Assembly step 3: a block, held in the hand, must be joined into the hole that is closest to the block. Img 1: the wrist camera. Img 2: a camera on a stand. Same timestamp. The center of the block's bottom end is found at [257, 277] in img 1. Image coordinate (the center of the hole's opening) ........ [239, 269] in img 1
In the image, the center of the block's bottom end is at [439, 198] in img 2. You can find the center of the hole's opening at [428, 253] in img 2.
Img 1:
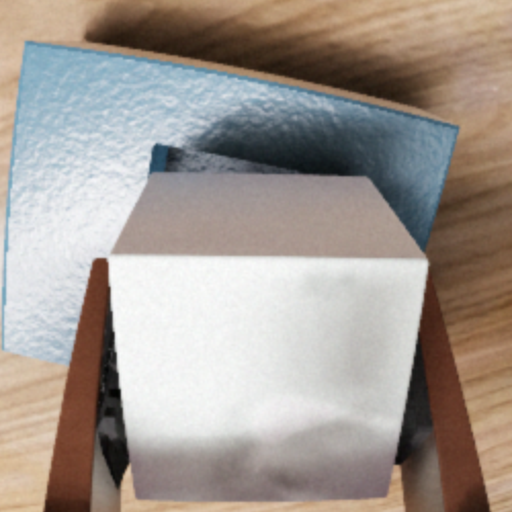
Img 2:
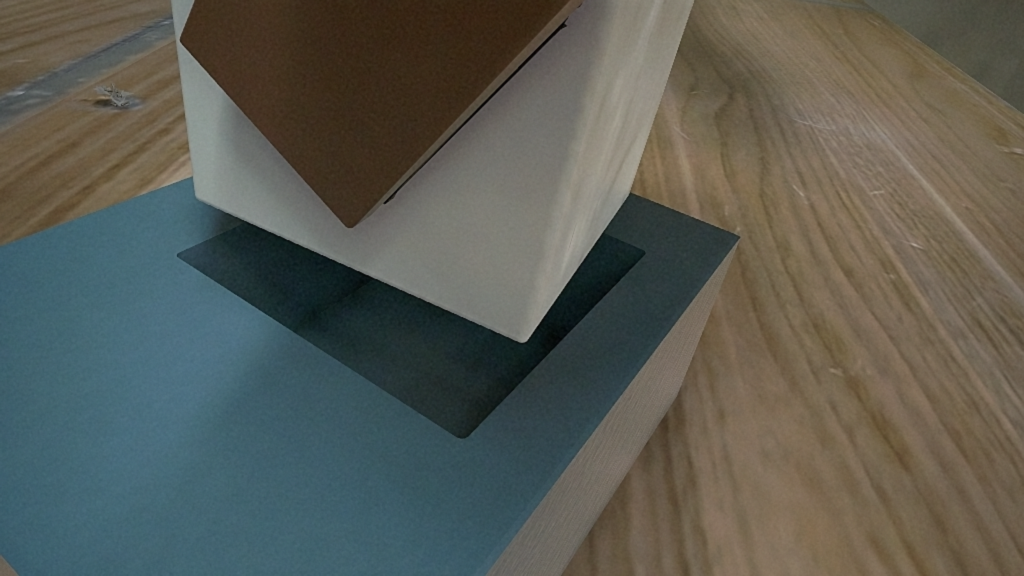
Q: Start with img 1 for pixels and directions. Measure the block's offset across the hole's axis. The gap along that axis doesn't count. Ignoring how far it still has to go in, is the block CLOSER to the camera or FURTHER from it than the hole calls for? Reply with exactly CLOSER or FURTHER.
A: CLOSER
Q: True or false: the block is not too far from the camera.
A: True
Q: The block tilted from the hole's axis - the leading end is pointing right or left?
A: Left
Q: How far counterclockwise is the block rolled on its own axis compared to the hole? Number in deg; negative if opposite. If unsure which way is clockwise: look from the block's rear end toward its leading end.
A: +10
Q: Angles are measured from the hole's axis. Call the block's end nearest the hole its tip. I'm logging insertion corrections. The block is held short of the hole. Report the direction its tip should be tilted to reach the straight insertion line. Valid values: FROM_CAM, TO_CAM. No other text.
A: FROM_CAM
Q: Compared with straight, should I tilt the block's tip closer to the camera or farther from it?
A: Farther from the camera.
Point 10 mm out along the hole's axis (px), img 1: [237, 283]
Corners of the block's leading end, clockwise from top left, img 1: [150, 171], [369, 176], [349, 367], [159, 366]
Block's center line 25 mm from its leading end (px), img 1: [260, 326]
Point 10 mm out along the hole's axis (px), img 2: [430, 202]
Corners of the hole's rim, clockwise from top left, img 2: [173, 254], [409, 148], [647, 251], [463, 441]
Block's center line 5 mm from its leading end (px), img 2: [443, 172]
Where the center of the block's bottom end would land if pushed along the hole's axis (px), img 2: [437, 238]
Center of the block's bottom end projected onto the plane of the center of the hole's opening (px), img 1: [258, 266]
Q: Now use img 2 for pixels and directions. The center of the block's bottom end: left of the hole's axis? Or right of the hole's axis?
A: Right
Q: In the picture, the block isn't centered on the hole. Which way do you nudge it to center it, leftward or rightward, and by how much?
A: Leftward, 1.4 mm
